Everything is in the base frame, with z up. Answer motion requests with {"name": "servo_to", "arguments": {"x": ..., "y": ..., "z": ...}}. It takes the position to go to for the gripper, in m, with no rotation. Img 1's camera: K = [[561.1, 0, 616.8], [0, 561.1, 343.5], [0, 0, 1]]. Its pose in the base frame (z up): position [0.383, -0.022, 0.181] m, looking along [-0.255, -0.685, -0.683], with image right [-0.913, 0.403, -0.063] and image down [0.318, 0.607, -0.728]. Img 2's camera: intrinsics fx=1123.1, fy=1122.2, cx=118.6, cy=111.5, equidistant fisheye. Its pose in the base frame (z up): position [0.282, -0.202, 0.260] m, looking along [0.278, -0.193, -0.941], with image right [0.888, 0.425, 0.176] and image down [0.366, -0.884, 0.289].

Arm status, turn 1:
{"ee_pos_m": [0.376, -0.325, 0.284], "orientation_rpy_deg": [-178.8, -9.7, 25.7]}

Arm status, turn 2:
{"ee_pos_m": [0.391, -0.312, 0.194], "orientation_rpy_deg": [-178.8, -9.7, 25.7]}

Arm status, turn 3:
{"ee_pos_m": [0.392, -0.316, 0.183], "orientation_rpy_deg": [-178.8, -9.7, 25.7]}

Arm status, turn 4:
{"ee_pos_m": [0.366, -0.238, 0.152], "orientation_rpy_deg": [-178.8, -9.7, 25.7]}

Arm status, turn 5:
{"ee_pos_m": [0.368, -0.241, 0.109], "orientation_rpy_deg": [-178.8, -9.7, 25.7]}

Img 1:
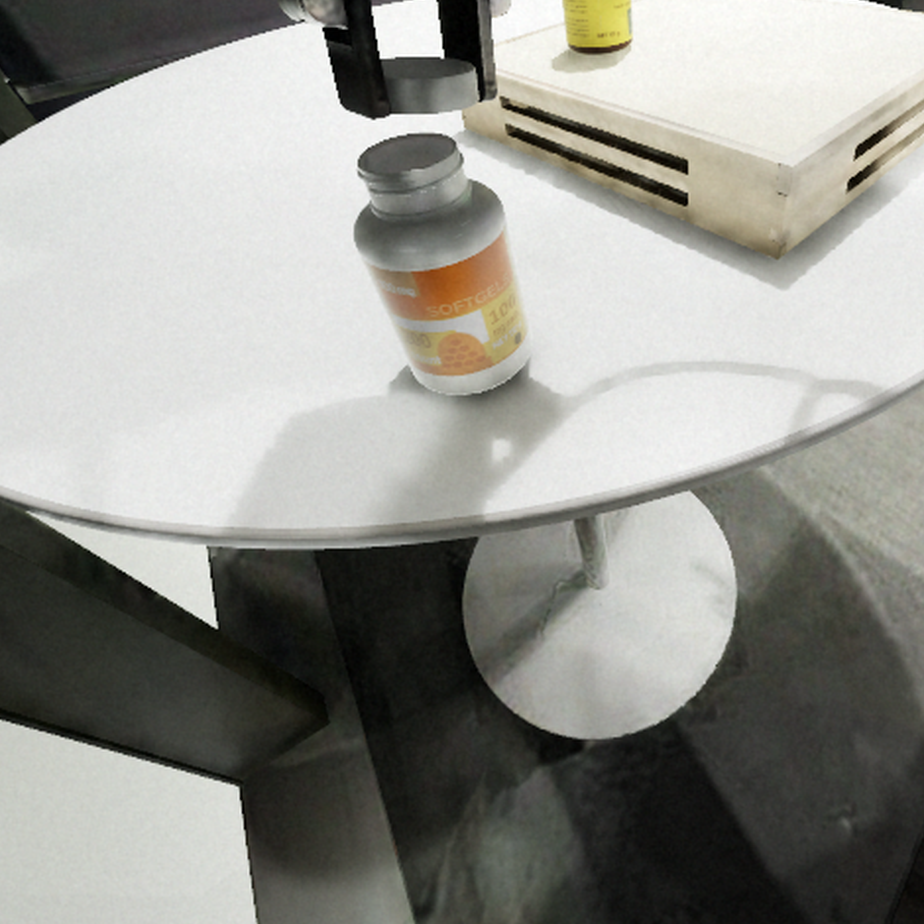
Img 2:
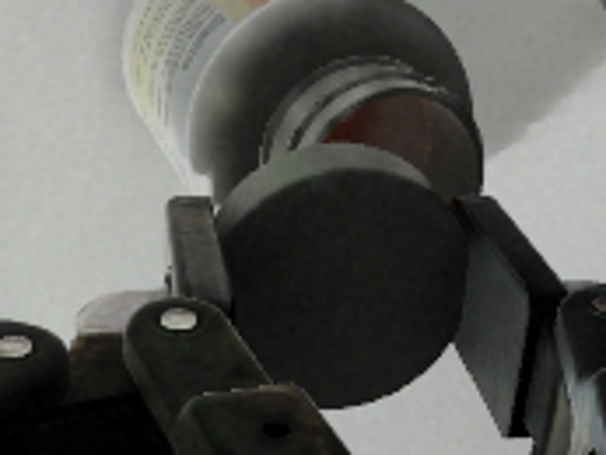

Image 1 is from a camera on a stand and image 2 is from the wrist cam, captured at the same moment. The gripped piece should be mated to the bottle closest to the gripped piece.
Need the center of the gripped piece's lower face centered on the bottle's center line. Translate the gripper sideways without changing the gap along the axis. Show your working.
Now at [0.368, -0.241, 0.109]
Move by [0.011, 0.013, 0.000]
x: 0.368 + 0.011 = 0.379
y: -0.241 + 0.013 = -0.228
z: 0.109 + 0.000 = 0.109
So: {"name": "servo_to", "arguments": {"x": 0.379, "y": -0.228, "z": 0.109}}
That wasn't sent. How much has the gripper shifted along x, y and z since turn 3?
[-0.024, 0.075, -0.074]
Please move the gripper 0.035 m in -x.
{"name": "servo_to", "arguments": {"x": 0.333, "y": -0.241, "z": 0.109}}
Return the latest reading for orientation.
[-178.8, -9.7, 25.7]
